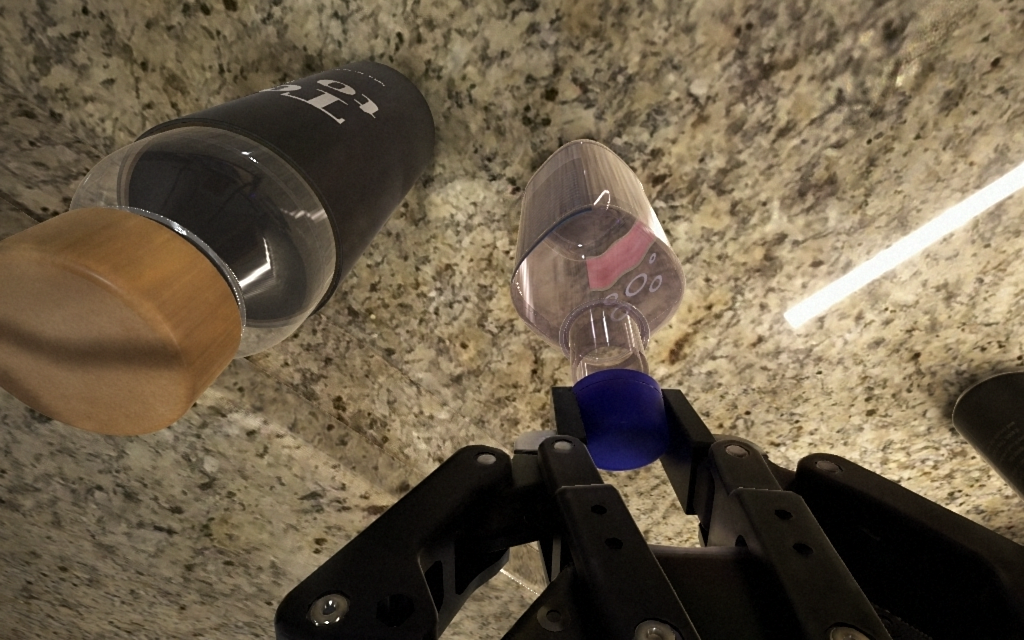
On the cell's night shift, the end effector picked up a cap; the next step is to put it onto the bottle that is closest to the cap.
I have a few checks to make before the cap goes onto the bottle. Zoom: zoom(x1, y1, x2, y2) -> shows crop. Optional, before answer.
zoom(520, 330, 680, 490)
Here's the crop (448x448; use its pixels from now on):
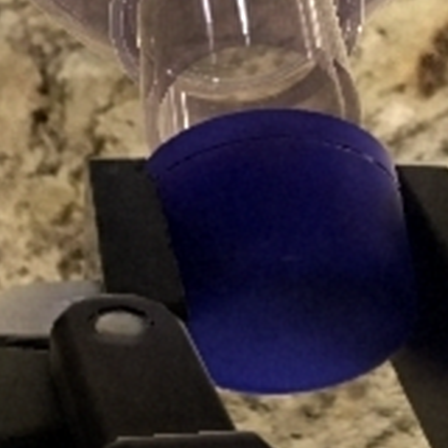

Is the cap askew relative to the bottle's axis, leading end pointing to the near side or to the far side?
near side

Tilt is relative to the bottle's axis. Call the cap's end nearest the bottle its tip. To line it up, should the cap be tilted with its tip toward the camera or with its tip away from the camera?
Tilt it 13° with its tip away from the camera.

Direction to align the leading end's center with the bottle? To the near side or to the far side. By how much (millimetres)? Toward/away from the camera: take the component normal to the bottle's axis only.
near side, 5.8 mm

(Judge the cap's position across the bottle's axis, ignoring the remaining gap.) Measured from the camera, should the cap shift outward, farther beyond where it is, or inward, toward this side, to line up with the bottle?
Inward

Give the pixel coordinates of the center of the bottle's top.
(251, 120)

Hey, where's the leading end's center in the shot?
(263, 187)

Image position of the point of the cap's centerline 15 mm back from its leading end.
(278, 300)

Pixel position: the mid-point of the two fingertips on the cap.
(257, 235)

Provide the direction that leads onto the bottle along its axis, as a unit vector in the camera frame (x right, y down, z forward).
[0.06, -0.53, 0.84]

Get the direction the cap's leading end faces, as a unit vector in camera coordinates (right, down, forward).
[0.03, -0.71, 0.70]

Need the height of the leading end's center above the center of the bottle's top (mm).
5.3 mm

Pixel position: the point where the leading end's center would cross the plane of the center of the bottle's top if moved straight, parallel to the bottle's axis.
(258, 158)
